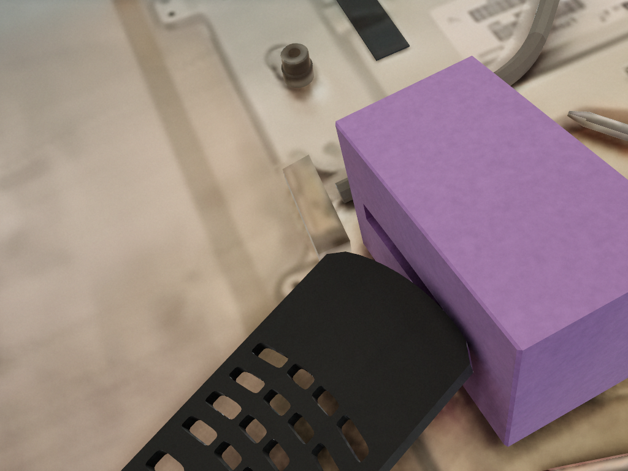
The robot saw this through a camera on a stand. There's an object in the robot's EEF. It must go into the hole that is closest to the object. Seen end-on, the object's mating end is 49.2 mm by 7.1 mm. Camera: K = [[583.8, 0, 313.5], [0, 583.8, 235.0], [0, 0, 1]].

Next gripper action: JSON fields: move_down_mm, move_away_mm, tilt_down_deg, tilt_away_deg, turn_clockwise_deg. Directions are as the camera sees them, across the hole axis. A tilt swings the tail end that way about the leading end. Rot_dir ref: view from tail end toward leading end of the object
{"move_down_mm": -4.7, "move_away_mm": 9.8, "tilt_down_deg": -19, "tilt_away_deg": 1, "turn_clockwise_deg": 0}
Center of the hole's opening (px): (407, 268)
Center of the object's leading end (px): (412, 286)
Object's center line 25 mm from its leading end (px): (347, 359)
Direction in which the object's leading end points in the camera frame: [0.68, -0.71, 0.17]
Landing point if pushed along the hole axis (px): (424, 280)
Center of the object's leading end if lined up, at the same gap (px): (396, 274)
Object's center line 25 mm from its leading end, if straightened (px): (326, 331)
